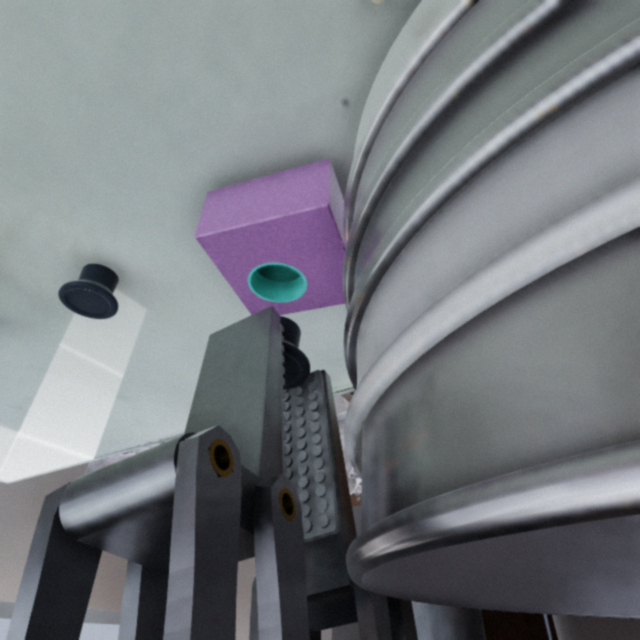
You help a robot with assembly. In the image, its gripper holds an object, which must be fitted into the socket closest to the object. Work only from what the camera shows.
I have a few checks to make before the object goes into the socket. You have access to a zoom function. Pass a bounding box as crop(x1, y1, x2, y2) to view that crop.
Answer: crop(190, 230, 330, 370)
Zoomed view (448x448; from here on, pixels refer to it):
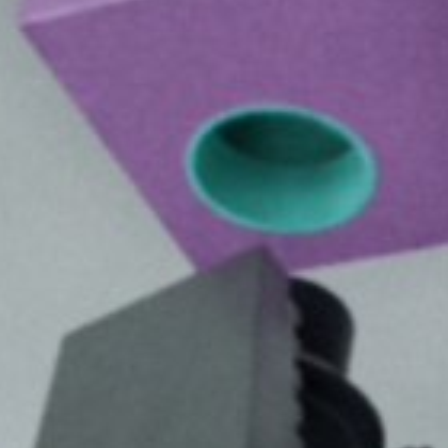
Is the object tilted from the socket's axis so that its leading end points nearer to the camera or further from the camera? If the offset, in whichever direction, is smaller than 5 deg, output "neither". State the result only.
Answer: further
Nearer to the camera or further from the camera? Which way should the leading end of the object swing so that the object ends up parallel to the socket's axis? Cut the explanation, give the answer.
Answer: nearer
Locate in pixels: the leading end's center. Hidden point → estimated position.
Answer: (281, 323)
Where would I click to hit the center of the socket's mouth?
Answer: (279, 171)
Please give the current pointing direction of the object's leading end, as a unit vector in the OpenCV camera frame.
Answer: [0.05, -0.72, 0.69]
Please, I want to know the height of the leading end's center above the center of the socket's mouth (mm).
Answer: 22.2
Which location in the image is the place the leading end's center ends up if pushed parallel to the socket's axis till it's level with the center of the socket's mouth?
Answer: (298, 173)
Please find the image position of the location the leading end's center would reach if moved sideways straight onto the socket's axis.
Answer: (261, 321)
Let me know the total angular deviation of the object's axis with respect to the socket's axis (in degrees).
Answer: 6.6
